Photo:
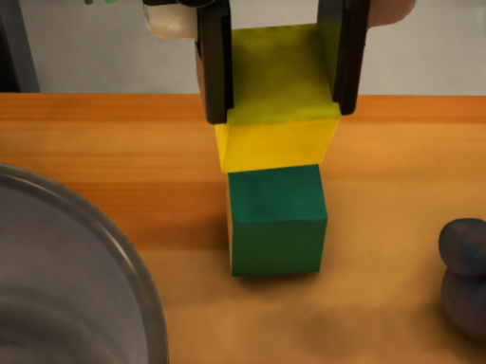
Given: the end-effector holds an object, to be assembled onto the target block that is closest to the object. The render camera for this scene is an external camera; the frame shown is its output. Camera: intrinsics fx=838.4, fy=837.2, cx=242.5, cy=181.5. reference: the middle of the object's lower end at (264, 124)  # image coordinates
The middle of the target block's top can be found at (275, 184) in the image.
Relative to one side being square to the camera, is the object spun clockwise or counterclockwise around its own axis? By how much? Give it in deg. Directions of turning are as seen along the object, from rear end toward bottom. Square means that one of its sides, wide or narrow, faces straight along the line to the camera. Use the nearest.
22 deg counterclockwise
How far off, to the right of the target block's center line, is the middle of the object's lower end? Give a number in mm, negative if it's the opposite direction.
-4.6
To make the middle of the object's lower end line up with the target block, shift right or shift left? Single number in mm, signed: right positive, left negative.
+4.6
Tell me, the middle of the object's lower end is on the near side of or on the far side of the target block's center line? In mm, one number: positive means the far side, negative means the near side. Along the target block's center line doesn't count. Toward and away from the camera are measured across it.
+0.4
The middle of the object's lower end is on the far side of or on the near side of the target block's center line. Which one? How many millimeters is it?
0.4 mm to the far side
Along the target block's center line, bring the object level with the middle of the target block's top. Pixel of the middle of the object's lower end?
(261, 182)
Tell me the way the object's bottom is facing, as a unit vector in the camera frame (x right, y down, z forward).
[-0.09, 0.39, 0.91]
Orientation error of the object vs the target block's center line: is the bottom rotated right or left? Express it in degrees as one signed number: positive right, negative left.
-6
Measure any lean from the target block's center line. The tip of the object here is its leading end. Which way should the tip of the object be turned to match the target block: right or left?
Right
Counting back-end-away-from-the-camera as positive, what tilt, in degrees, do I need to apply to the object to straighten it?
17 degrees
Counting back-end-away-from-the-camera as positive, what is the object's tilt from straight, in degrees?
-17 degrees
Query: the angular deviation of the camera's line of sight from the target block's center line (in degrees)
41
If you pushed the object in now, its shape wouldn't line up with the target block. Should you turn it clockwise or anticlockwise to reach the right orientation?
Turn it clockwise.
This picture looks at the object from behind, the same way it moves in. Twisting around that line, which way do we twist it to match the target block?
Clockwise.
